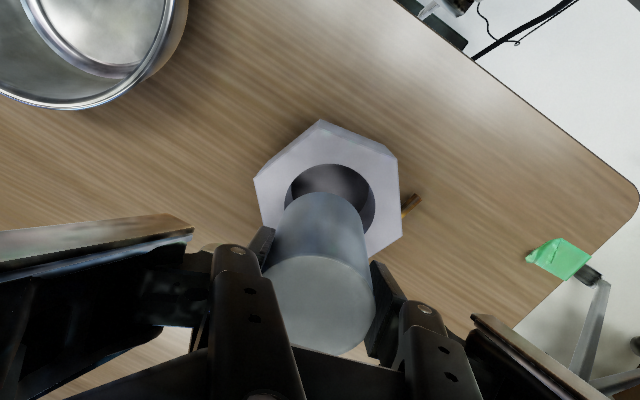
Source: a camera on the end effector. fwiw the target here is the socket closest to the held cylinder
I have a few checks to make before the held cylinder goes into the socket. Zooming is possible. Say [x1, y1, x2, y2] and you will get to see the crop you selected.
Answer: [180, 150, 430, 400]
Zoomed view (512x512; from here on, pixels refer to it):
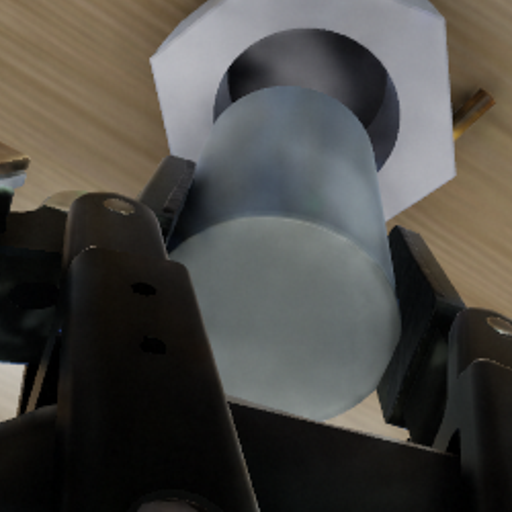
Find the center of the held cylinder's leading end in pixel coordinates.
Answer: (288, 165)
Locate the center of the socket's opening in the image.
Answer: (306, 119)
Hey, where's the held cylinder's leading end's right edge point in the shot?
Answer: (374, 170)
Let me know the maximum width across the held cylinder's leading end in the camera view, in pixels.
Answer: 171 px
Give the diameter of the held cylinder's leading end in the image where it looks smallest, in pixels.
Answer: 153 px
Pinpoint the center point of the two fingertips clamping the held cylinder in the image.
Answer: (279, 236)
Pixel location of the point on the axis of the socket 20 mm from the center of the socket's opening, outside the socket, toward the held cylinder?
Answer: (306, 150)
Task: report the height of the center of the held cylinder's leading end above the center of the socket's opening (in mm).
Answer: 4 mm
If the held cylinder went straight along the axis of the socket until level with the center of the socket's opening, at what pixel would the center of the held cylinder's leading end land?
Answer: (288, 159)
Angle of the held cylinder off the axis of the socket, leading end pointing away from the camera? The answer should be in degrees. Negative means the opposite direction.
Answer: -1
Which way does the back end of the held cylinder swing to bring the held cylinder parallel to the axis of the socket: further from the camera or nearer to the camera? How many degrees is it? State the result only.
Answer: nearer, 1 degree
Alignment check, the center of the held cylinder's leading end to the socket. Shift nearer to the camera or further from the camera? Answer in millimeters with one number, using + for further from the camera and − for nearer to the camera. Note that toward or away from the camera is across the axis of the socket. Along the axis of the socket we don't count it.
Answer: -11
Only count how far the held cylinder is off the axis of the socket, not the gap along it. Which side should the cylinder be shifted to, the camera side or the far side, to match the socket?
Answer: The camera side, 11 mm.
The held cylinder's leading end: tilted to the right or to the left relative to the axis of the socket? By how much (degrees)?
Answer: right, 1 degree
